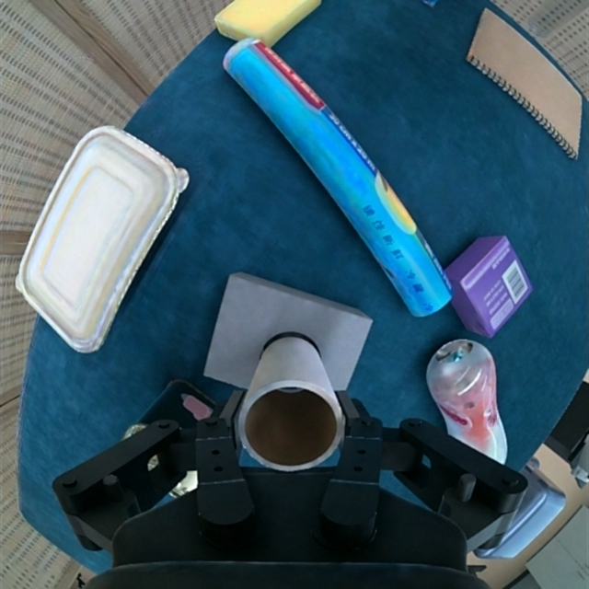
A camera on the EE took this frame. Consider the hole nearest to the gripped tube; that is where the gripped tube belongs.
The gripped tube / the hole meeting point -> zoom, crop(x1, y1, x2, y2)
crop(160, 280, 400, 520)
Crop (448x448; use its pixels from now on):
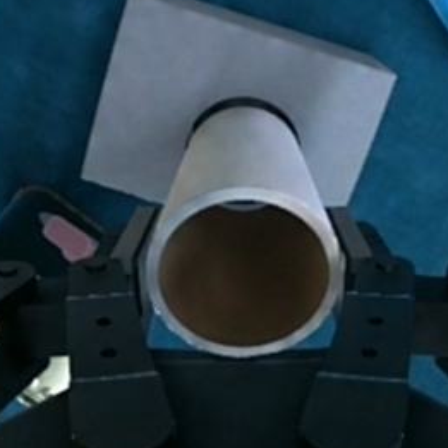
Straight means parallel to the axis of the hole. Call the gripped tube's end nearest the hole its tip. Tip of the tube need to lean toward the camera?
Yes
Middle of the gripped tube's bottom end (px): [243, 163]
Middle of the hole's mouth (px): [242, 152]
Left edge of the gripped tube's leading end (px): [185, 163]
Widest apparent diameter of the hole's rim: 115 px
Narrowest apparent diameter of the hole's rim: 108 px
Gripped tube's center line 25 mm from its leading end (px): [243, 183]
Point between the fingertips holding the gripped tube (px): [242, 245]
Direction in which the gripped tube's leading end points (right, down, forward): [-0.01, -0.03, 1.00]
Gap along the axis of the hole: 5 mm
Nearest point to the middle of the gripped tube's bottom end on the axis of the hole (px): [242, 156]
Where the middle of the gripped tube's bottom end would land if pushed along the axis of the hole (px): [243, 159]
